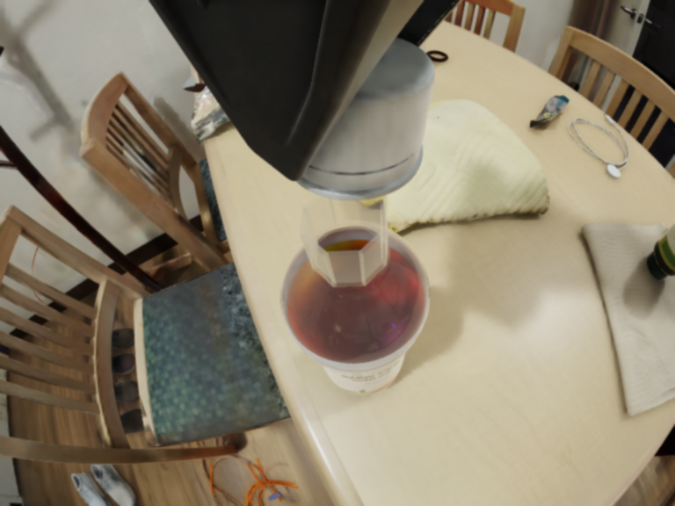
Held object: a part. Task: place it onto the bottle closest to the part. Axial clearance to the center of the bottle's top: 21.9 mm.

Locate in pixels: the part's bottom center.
(352, 148)
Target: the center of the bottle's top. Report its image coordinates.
(342, 217)
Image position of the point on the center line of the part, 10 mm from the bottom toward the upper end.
(351, 113)
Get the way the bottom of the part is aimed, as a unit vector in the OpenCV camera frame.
[0.05, 0.49, 0.87]
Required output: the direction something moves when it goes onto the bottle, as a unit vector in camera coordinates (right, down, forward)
[0.12, 0.51, 0.85]
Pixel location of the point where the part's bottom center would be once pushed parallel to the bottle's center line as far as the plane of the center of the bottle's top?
(359, 208)
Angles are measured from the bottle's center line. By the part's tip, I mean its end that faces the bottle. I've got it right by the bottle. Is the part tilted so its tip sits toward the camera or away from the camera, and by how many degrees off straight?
Tip away from the camera, 2°
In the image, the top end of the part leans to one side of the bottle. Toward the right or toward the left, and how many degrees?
Toward the right, 4°
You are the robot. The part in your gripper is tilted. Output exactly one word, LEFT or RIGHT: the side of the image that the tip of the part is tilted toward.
LEFT
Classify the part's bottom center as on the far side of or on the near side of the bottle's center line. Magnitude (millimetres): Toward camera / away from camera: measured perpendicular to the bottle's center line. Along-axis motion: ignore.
2.7 mm to the far side
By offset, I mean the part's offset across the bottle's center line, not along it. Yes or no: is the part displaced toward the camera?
No
